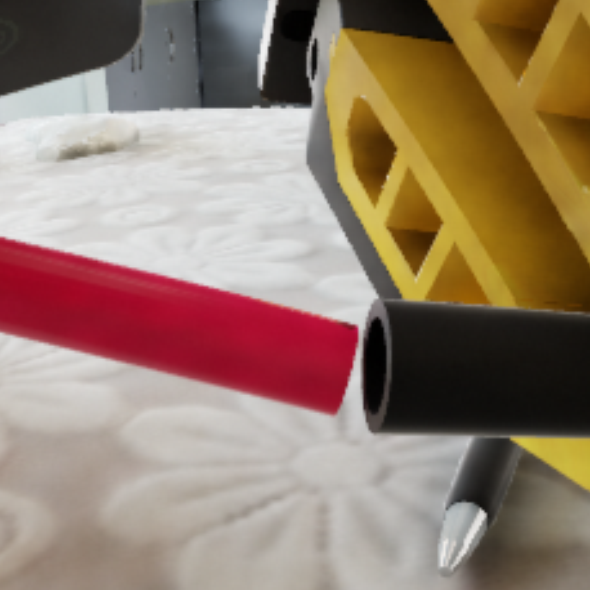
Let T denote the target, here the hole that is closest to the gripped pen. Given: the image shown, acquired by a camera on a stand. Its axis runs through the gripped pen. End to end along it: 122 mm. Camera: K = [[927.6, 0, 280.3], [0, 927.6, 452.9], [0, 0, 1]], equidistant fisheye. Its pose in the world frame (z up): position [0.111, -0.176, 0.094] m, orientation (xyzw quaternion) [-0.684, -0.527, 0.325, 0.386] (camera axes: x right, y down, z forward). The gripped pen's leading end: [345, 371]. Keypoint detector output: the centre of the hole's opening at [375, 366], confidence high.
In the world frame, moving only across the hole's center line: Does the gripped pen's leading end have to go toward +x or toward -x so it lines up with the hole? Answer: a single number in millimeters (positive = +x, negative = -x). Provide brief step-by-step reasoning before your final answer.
Move toward the bottom of the picture ≈ -0.5 mm, along [0.38, -0.16, -0.91]
Move away from the viewer ≈ -2.1 mm, along [-0.92, 0.07, -0.40]
x: -0.5 × 0.38 + -2.1 × -0.92 = 1.7 mm
Final answer: 1.7
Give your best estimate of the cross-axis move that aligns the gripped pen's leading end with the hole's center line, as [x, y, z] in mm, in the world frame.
[1.7, -0.1, 1.3]
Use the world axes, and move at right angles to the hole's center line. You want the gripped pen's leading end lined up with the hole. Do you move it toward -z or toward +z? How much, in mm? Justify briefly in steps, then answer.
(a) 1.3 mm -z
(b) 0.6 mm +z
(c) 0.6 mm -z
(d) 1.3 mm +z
Move toward the bottom of the picture ≈ -0.5 mm, along [0.38, -0.16, -0.91]
Move away from the viewer ≈ -2.1 mm, along [-0.92, 0.07, -0.40]
z: -0.5 × -0.91 + -2.1 × -0.4 = 1.3 mm
Final answer: d
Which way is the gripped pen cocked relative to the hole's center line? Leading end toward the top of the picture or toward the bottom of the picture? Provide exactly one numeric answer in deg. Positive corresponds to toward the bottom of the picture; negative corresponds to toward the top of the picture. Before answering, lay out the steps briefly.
Leading end at [345, 371]
20 mm back along its center line: [102, 309]
If it were straight, that would be at [92, 364]
The difference has a component of 55.2 px toward the top of the picture
At about 12.69 px/mm, that's 55.2 / 12.69 = 4.3 mm
Its rear end leans asin(4.3 / 20) = 12° that way, so its leading end points toward the bottom of the picture
Final answer: 12
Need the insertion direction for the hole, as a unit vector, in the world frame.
[0.13, 0.98, -0.12]
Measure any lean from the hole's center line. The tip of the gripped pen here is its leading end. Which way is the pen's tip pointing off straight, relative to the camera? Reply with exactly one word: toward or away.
toward
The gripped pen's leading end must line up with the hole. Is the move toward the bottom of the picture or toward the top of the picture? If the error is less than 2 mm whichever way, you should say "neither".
neither
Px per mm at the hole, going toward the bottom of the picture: 12.8
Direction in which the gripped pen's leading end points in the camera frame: [0.97, 0.24, 0.07]
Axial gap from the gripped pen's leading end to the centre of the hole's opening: 1.9 mm
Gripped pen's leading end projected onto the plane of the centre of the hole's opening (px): [368, 371]
